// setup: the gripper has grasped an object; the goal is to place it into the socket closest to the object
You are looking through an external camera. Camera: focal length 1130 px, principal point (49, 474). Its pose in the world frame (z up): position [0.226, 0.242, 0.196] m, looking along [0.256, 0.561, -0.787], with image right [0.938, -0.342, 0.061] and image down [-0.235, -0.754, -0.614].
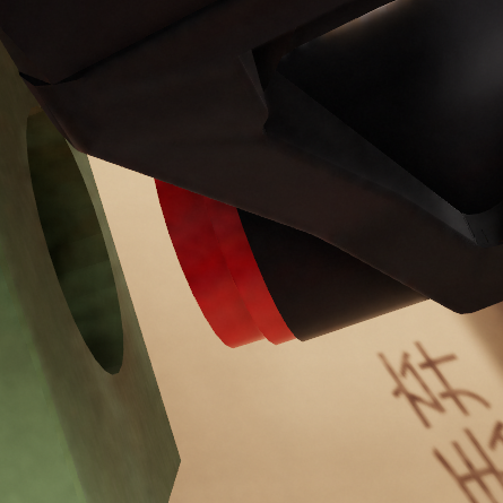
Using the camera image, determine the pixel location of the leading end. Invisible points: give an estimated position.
(197, 237)
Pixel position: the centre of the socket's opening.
(78, 242)
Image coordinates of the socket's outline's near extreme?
(48, 250)
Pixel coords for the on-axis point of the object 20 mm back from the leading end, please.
(328, 186)
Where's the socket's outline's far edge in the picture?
(103, 236)
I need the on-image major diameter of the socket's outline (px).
279
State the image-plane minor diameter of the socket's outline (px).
57
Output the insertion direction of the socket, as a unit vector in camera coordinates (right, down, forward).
[-0.93, 0.24, 0.28]
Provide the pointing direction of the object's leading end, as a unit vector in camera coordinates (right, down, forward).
[-0.88, 0.28, 0.38]
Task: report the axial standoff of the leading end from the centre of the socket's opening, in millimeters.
17
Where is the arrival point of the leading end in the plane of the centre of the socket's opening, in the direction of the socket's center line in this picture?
(93, 269)
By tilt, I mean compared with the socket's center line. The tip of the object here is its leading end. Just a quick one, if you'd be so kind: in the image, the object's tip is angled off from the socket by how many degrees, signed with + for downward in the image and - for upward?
+4°
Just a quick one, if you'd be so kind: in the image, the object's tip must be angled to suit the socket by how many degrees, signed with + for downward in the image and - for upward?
-4°
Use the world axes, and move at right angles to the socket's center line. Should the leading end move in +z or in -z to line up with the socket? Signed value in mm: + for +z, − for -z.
+6
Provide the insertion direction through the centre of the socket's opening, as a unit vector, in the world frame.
[-0.86, 0.29, -0.43]
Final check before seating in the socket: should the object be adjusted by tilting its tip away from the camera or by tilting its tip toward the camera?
It should be adjusted by tilting its tip 6° toward the camera.
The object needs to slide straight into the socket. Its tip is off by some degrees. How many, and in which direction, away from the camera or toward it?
6 degrees, away from the camera.
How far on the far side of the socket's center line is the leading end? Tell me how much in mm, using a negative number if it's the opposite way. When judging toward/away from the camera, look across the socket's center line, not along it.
+5
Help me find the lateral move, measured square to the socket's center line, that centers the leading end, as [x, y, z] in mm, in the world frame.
[-2.8, 0.3, 5.8]
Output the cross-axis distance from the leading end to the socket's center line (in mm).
6
